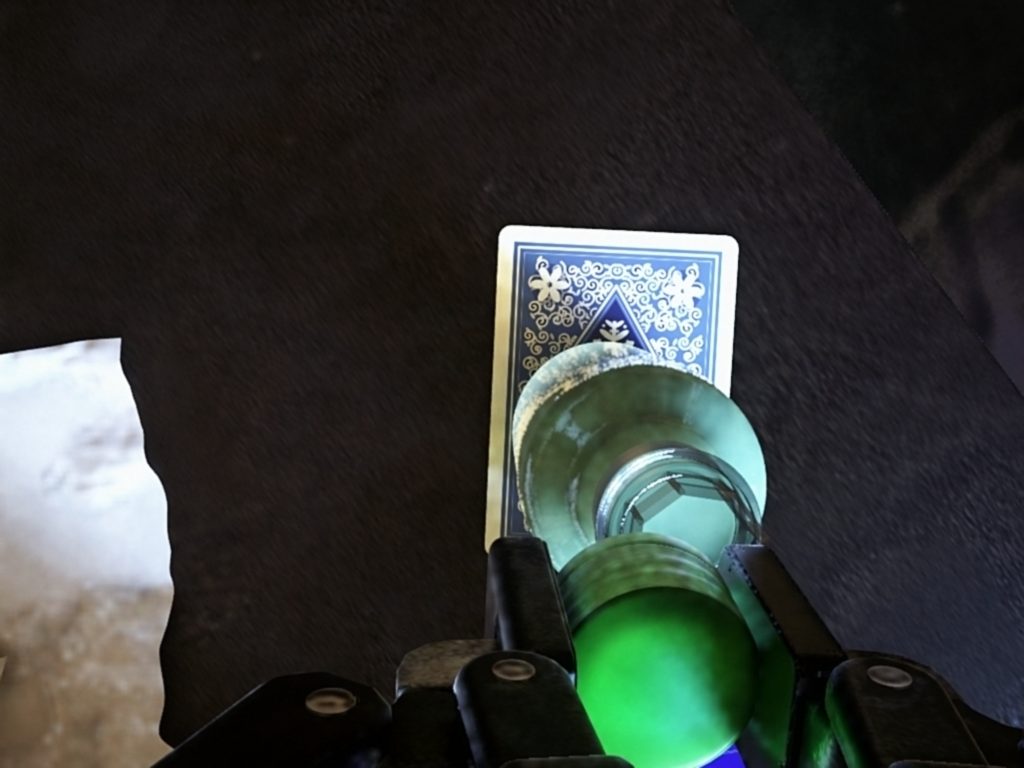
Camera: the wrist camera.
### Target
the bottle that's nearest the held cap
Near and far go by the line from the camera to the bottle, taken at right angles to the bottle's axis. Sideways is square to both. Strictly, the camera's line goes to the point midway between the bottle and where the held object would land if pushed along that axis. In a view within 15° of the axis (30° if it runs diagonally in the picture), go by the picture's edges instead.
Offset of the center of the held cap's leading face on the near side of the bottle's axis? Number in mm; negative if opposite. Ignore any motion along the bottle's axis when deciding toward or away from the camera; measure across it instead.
-1
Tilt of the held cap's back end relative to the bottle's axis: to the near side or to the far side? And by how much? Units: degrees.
10° to the far side
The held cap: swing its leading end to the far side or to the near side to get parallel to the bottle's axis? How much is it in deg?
10° to the far side
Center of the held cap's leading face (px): (636,621)
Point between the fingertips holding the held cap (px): (627,606)
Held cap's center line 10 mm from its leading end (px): (648,655)
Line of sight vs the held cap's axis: 27°
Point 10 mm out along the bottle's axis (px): (710,572)
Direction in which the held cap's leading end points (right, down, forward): [-0.05, -0.25, 0.97]
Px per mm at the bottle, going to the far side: 7.1
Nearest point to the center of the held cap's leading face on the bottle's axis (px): (708,569)
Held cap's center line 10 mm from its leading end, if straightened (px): (645,642)
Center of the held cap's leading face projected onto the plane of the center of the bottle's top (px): (629,605)
